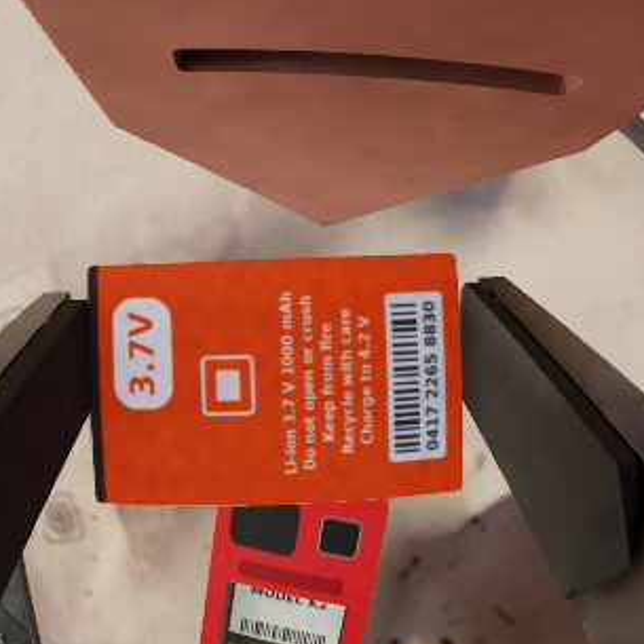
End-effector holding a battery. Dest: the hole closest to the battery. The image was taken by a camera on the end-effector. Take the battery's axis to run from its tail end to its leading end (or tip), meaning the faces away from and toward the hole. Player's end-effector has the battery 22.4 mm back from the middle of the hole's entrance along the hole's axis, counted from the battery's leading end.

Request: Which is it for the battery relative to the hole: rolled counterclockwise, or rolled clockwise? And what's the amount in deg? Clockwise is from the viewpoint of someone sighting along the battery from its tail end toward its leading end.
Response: 1.0 degrees clockwise

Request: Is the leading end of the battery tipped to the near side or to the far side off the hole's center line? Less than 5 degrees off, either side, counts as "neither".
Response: neither

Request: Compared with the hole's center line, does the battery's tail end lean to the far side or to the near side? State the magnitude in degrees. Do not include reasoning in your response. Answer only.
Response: 1.2 degrees to the far side

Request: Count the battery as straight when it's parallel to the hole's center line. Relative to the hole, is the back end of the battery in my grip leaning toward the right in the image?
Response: Yes

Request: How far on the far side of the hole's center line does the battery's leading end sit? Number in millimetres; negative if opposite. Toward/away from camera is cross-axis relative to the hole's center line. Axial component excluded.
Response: 14.4

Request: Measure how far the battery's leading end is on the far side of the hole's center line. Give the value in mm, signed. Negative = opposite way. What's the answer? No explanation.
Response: 14.4
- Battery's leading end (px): (272, 260)
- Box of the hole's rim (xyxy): [170, 49, 587, 96]
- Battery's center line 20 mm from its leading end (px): (276, 404)
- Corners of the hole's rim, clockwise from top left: (170, 49), (587, 78), (567, 96), (178, 71)
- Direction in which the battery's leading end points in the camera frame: [-0.03, -0.99, 0.12]
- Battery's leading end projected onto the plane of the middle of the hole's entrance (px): (277, 110)
